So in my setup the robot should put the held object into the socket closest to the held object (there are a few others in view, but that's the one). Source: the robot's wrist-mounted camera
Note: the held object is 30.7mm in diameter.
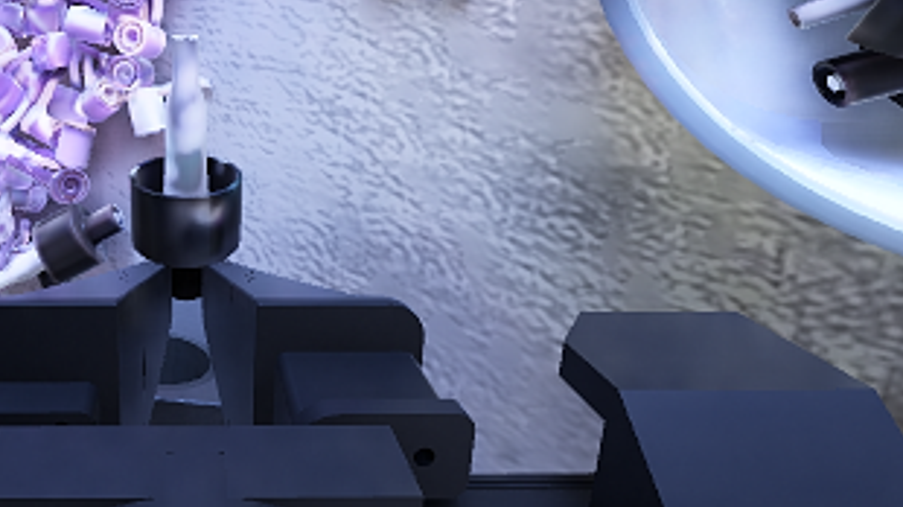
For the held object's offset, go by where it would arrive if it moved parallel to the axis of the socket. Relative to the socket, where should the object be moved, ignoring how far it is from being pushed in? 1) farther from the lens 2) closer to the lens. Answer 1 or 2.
1

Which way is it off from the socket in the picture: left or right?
Right

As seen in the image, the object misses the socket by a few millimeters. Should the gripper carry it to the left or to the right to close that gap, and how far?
To the left, 4.9 mm

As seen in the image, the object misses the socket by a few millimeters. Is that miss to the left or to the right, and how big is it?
To the right, 4.9 mm

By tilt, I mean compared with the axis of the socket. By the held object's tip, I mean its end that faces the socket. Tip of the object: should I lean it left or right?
Left.

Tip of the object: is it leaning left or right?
Right.

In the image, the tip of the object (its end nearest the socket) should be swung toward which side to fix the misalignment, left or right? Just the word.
left

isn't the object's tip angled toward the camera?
no
